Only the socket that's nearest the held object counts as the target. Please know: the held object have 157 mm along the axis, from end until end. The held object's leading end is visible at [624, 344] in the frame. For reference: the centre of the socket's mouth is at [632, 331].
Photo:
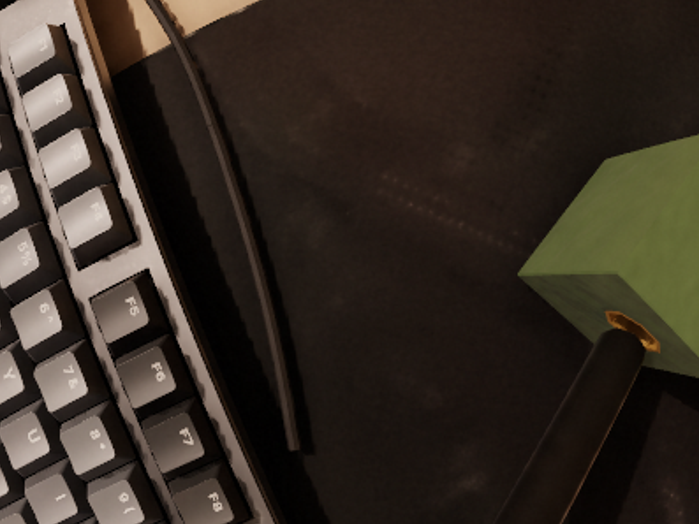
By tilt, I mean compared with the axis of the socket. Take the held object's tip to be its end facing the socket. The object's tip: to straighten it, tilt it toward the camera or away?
Toward, by 26°.
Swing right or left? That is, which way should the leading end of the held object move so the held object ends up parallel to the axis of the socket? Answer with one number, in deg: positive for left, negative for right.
-6
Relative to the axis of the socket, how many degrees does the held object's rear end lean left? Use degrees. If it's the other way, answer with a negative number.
-6
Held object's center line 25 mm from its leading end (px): [591, 405]
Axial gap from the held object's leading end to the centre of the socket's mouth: 4 mm
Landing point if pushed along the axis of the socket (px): [631, 334]
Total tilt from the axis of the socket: 26°
